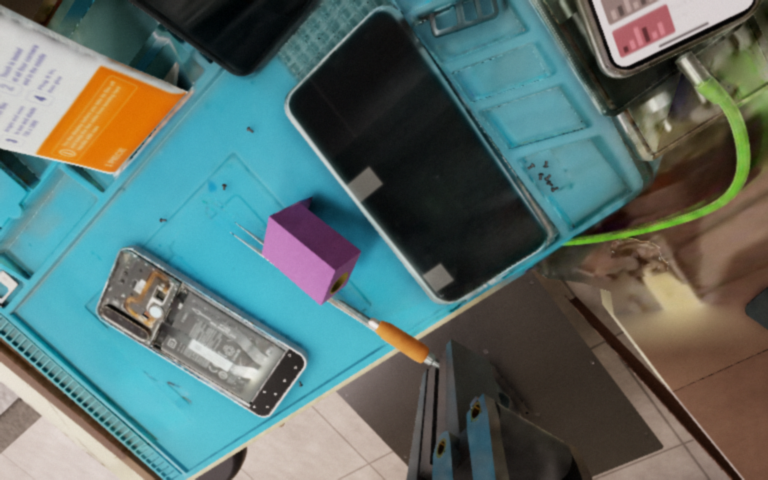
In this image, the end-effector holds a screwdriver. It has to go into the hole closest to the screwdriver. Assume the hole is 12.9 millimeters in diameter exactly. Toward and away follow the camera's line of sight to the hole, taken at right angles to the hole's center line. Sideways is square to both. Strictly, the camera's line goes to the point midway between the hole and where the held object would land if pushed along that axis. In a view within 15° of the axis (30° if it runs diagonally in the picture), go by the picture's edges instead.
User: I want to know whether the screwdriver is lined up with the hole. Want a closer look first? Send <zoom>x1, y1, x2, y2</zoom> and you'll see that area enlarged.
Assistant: <zoom>290, 240, 410, 360</zoom>
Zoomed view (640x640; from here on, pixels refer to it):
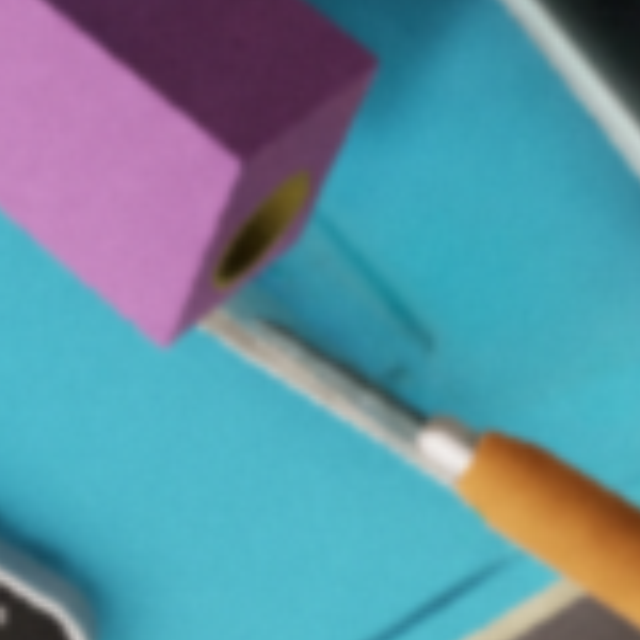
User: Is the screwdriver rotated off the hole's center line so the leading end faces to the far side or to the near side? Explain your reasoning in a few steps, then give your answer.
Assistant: If it were straight, the screwdriver would be seen about 77° from end-on
It's seen about 84° from end-on
Its tail end leans 84 - 77 = 7° to the far side, so its leading end points to the near side
=> near side
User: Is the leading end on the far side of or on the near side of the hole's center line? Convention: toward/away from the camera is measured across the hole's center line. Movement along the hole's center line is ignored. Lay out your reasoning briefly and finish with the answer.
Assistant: Leading end at (253, 318), hole at (262, 231)
Gap along the axis ≈ 6.9 mm
Pushed straight in, it lands at (200, 274)
Its miss has a component of 19.1 px to the near side
Scale that way ≈ 2.56 px/mm
Offset = 19.1 / 2.56 = 7.5 mm
=> near side
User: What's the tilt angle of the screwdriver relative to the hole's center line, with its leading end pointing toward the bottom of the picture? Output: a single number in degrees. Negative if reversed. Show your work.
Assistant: Leading end at (253, 318)
30 mm back along its center line: (513, 485)
If it were straight, that would be at (491, 519)
The difference has a component of 40.3 px toward the top of the picture
At about 10.78 px/mm, that's 40.3 / 10.78 = 3.7 mm
Its tail end leans asin(3.7 / 30) = 7° that way, so its leading end points toward the bottom of the picture
=> 7
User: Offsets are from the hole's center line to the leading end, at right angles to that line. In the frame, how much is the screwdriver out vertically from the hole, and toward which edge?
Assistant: 7.1 mm, toward the bottom edge
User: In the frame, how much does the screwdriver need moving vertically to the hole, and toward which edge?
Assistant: 7.1 mm, toward the top edge
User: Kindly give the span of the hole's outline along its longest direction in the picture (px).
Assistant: 127 px
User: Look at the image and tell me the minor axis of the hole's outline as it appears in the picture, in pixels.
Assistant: 32 px
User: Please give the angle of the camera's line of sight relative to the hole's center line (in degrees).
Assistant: 75 degrees
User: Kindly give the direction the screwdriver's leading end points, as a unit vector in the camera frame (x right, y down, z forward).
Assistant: [-0.85, -0.52, 0.07]
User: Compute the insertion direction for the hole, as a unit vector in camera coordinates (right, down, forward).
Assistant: [-0.78, -0.59, 0.23]
